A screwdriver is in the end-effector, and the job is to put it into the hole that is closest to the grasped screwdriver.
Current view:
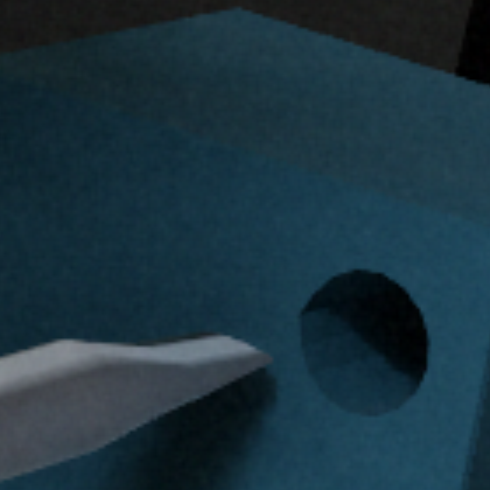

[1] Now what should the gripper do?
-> Move the screwdriver 2 mm toward the bottom of the picture and 8 mm to the near side. Then slide it straight in.
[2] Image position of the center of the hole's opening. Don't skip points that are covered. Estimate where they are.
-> (362, 341)
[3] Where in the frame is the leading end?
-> (238, 346)
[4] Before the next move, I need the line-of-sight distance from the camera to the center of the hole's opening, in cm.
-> 51.8 cm
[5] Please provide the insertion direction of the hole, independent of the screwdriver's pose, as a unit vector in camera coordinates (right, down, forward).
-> [0.50, -0.17, 0.85]
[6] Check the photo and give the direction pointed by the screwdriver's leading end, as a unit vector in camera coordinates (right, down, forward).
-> [0.51, -0.18, 0.84]
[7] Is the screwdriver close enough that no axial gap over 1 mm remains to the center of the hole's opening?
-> no
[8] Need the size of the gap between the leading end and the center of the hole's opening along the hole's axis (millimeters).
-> 3
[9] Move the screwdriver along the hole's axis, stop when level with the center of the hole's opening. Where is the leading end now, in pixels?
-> (260, 340)
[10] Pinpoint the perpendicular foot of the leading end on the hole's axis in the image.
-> (340, 348)
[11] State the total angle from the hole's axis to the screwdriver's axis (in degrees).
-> 1
